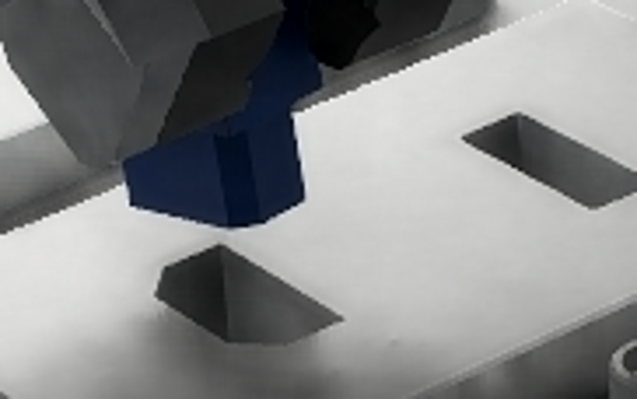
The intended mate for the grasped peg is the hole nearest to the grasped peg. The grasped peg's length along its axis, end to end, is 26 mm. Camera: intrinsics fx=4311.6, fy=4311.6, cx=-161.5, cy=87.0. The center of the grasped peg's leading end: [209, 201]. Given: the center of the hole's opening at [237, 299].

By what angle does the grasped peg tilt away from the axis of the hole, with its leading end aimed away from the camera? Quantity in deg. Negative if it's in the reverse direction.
-7
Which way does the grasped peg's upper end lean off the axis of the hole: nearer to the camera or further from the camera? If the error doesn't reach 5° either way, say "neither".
Further
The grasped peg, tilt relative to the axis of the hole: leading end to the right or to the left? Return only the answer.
Right
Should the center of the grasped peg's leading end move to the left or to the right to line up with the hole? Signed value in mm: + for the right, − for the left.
+2
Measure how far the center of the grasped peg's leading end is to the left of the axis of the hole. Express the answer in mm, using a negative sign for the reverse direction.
+2
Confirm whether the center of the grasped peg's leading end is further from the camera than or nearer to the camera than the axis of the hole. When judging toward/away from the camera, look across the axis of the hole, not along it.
Further
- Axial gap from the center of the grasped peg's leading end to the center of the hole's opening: 9 mm
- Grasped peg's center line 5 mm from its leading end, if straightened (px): [205, 152]
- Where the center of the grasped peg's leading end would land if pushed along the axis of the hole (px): [217, 292]
